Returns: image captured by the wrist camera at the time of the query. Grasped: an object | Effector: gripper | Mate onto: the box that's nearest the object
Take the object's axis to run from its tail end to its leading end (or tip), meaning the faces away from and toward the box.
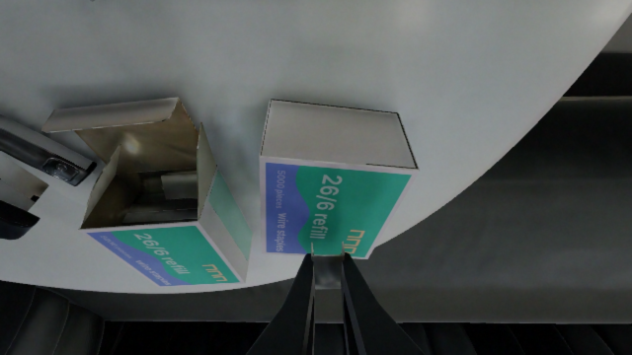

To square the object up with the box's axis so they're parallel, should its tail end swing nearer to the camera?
No
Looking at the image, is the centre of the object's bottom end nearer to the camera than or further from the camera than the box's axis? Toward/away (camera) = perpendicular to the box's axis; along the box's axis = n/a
Further
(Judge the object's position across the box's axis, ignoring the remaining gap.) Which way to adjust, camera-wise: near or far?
Near.
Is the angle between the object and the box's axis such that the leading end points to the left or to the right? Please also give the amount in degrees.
Left, 0.4 deg
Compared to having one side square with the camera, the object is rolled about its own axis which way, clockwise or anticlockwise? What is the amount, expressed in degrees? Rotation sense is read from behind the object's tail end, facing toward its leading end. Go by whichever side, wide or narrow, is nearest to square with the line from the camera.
Clockwise, 1.2 deg
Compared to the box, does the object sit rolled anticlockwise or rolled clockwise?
Anticlockwise
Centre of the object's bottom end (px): (327, 260)
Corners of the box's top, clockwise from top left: (257, 156), (421, 170), (368, 259), (261, 254)
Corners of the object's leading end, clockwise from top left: (311, 242), (343, 241), (340, 275), (313, 276)
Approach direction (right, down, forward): [-0.01, -0.74, 0.67]
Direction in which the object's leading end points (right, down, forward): [-0.01, -0.72, 0.70]
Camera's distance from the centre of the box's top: 11.4 cm
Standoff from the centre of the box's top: 10.6 mm
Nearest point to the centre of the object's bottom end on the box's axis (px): (327, 243)
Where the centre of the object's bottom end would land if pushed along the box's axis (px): (326, 238)
